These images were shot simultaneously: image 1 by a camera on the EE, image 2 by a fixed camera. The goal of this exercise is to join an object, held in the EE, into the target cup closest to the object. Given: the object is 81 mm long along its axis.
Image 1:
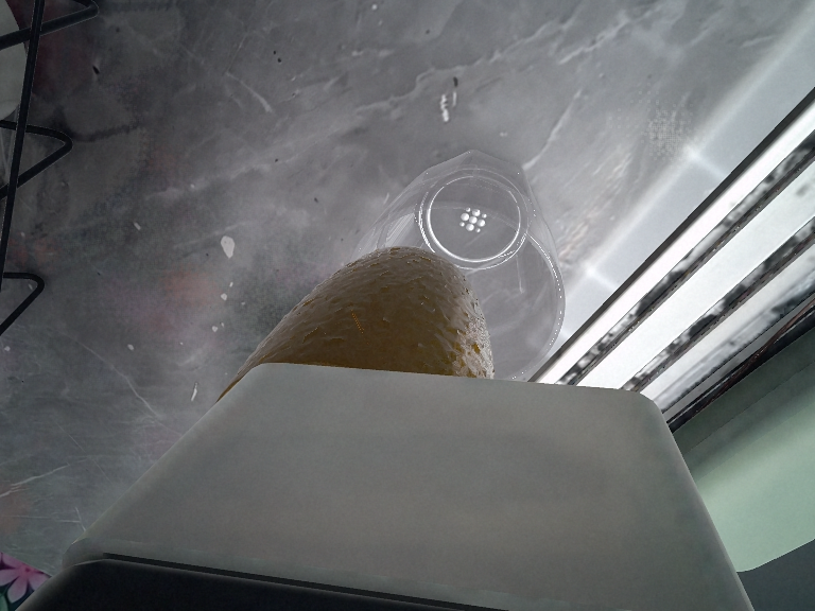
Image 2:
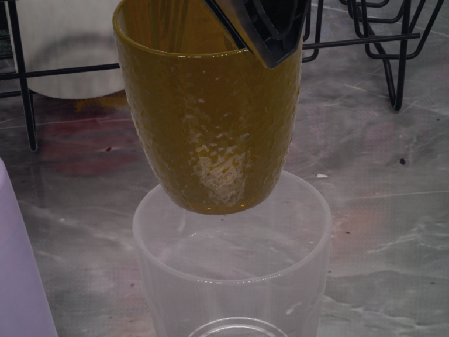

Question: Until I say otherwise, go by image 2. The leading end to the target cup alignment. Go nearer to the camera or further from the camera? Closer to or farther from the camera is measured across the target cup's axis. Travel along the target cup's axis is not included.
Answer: Nearer
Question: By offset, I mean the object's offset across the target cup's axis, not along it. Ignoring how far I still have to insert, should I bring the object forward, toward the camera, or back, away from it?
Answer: I should bring it forward.
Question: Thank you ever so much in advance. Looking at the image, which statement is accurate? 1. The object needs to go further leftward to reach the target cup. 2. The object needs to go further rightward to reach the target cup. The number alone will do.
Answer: 2
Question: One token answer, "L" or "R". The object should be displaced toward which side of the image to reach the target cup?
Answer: R
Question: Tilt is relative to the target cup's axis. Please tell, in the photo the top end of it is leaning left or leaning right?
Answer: left
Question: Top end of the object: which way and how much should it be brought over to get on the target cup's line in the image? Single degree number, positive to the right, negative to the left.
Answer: 2°
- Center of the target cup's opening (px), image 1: (450, 305)
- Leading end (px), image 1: (411, 303)
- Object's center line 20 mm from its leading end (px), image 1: (398, 336)
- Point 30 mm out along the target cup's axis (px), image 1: (438, 352)
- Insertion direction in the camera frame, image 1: [0.20, -0.52, 0.83]
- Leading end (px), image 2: (220, 181)
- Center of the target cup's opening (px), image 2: (232, 218)
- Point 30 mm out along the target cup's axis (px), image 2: (229, 159)
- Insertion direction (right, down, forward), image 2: [0.03, 0.82, 0.57]
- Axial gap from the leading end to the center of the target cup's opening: 9.3 mm
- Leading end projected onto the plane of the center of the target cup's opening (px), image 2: (221, 199)
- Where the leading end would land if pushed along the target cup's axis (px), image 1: (416, 291)
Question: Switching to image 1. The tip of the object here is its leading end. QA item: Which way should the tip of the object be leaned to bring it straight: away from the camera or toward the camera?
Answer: The tip should be leaned 2° away from the camera.
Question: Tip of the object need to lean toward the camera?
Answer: No
